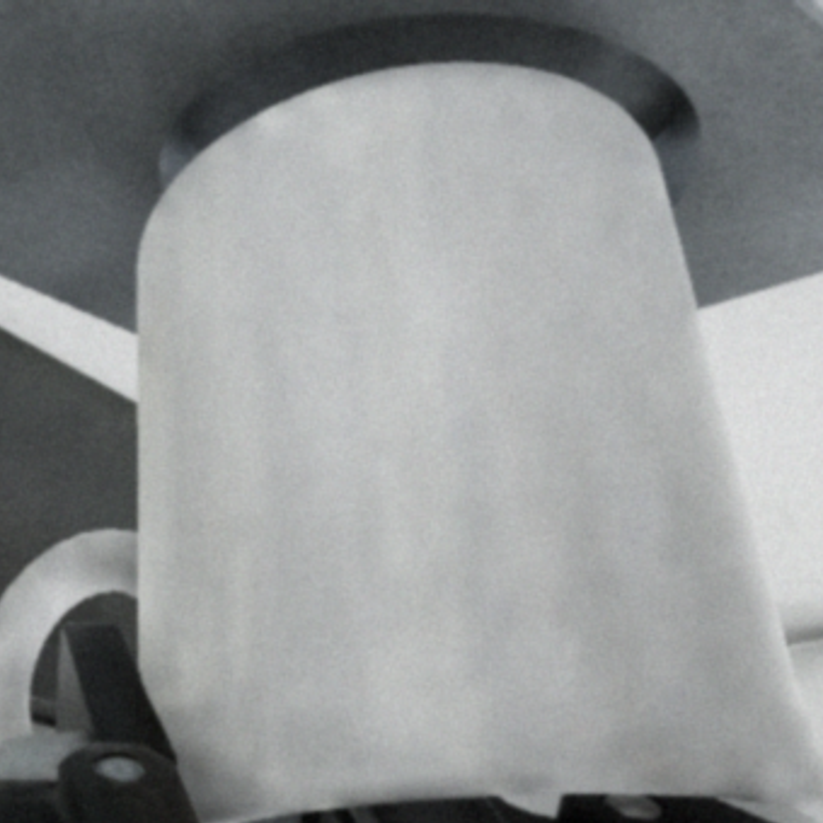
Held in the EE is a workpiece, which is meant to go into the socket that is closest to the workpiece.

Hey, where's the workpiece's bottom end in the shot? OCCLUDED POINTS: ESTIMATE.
(381, 216)

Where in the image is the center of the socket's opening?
(412, 180)

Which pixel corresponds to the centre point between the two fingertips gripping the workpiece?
(169, 695)

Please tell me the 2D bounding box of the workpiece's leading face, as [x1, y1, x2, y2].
[149, 53, 636, 335]

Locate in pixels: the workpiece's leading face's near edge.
(387, 58)

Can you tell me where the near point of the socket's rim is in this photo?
(428, 13)

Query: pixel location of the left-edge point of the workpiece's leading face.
(150, 249)

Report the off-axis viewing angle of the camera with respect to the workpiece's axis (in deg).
56.1

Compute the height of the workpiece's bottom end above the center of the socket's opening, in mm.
8.2

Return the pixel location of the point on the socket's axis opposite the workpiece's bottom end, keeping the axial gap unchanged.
(408, 235)

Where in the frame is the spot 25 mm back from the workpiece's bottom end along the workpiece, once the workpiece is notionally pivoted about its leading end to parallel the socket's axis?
(366, 395)

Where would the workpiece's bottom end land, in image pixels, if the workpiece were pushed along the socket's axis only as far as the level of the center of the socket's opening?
(385, 160)

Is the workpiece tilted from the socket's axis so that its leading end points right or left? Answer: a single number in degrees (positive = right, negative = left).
-9.6

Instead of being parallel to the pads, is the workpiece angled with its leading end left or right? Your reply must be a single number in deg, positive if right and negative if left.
-0.2

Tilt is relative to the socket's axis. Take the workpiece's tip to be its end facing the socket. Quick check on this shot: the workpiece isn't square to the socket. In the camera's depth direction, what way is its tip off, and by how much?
Away from the camera, 4.2°

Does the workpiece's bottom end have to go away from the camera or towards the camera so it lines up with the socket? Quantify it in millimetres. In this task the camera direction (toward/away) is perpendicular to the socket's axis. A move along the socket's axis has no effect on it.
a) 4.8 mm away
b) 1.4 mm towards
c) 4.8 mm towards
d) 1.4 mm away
a

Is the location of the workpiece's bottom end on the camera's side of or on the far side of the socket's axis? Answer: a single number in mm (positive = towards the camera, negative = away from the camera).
4.8
